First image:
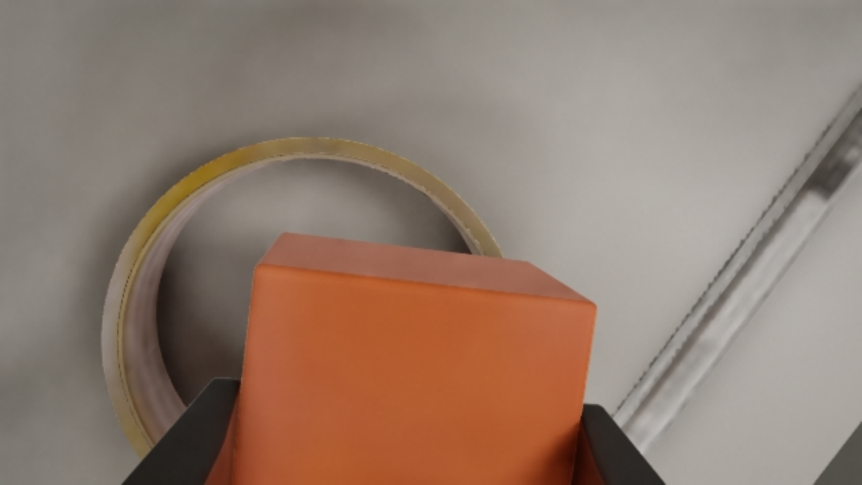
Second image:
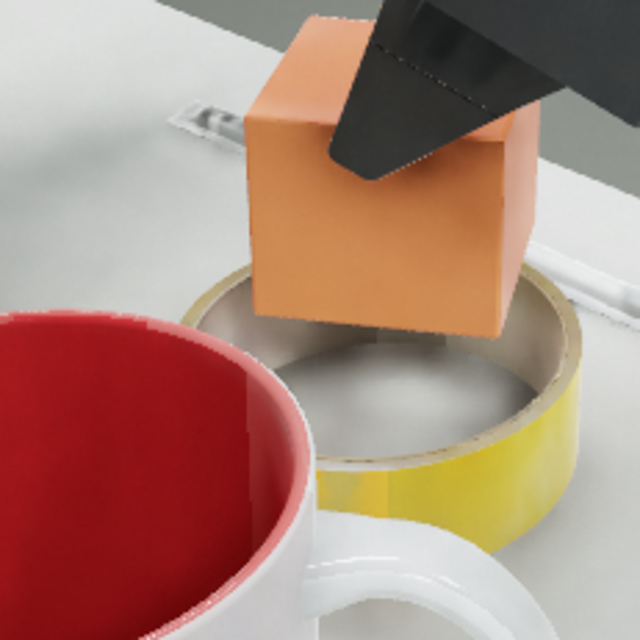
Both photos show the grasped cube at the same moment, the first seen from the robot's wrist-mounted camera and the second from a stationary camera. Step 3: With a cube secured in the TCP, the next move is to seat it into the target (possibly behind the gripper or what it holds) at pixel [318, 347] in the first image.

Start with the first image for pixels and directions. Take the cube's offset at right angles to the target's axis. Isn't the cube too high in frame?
No
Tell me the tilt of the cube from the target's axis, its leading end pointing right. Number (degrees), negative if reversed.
-1
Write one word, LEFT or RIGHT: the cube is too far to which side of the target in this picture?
RIGHT
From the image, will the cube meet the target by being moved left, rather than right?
Yes
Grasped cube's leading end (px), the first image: (391, 374)
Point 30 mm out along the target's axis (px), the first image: (309, 387)
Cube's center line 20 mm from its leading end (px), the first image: (396, 404)
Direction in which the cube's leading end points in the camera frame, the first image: [-0.10, -0.11, 0.99]
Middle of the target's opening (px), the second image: (379, 341)
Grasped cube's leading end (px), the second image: (402, 266)
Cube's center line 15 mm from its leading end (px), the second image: (401, 208)
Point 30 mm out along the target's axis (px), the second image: (378, 224)
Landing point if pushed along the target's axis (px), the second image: (402, 303)
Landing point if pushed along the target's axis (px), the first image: (389, 362)
